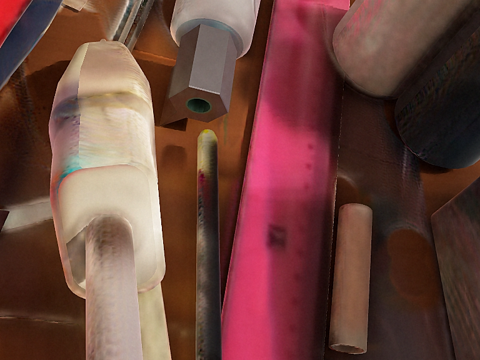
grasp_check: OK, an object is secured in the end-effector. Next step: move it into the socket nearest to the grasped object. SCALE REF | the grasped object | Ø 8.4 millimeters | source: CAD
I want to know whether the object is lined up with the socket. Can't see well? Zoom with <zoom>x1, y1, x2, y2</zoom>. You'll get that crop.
<zoom>160, 70, 280, 190</zoom>
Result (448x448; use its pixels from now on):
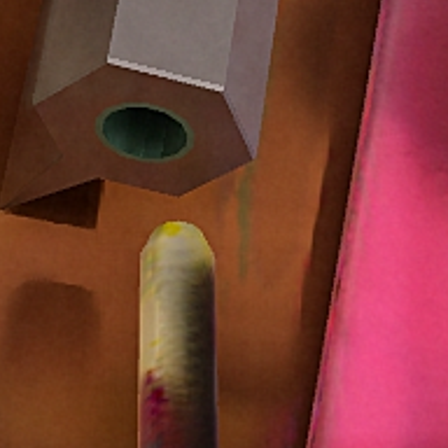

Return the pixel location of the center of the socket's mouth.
(144, 133)

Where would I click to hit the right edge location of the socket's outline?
(187, 140)

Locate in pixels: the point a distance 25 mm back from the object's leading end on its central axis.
(178, 419)

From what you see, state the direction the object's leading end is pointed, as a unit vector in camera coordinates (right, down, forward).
[-0.04, -0.80, 0.60]

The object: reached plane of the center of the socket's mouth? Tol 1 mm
No

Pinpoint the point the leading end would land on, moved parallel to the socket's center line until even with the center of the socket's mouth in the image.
(186, 180)

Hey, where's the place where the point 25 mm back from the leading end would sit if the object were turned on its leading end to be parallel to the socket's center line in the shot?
(145, 436)

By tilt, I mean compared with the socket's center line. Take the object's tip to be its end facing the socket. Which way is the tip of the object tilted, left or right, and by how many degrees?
Left, 7 degrees

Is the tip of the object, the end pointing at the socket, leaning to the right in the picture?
No

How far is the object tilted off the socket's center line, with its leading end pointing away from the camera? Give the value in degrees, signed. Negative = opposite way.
+10

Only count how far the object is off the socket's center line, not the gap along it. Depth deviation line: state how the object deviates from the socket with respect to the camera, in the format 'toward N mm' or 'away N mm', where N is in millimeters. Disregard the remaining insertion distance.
away 8 mm

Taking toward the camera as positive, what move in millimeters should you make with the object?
8 mm
